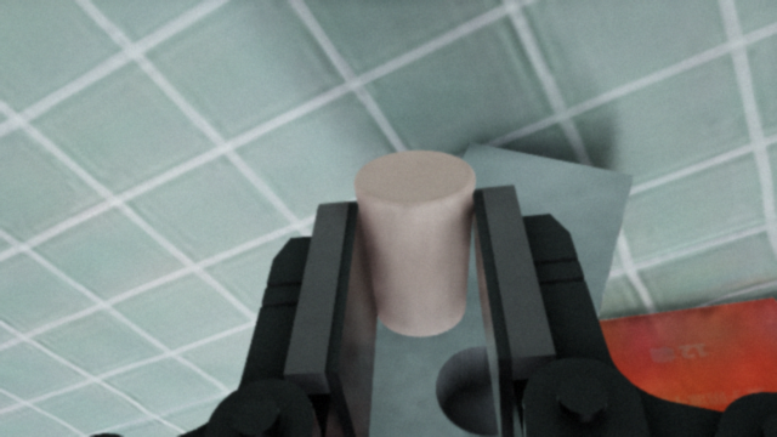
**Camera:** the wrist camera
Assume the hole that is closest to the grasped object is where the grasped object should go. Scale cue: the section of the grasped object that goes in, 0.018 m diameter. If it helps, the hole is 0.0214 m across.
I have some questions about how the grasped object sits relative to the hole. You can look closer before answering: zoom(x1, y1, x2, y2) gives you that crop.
zoom(280, 87, 630, 437)
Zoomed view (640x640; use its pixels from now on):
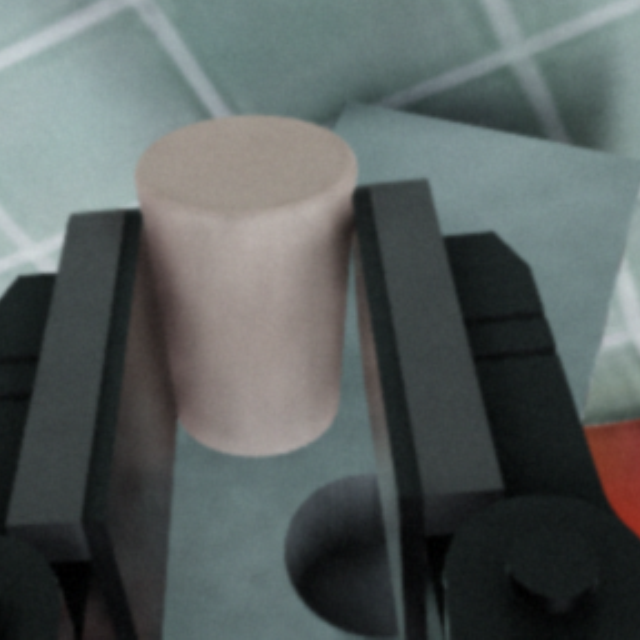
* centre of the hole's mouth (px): [376, 551]
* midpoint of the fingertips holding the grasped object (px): [259, 324]

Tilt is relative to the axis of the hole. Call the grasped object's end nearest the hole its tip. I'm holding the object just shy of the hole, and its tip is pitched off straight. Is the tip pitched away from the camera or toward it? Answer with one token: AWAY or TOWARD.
TOWARD

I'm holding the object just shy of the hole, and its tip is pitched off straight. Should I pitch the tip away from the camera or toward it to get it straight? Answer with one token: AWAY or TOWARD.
AWAY
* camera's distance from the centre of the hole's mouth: 14.7 cm

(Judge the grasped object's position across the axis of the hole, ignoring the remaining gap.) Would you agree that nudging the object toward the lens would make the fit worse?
Yes

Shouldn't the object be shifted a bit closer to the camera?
No
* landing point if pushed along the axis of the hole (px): [268, 568]
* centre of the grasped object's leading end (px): [257, 405]
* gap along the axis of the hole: 31.5 mm
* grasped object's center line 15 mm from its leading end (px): [250, 276]
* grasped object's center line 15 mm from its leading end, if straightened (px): [249, 303]
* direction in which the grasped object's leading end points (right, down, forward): [0.06, 0.86, 0.51]
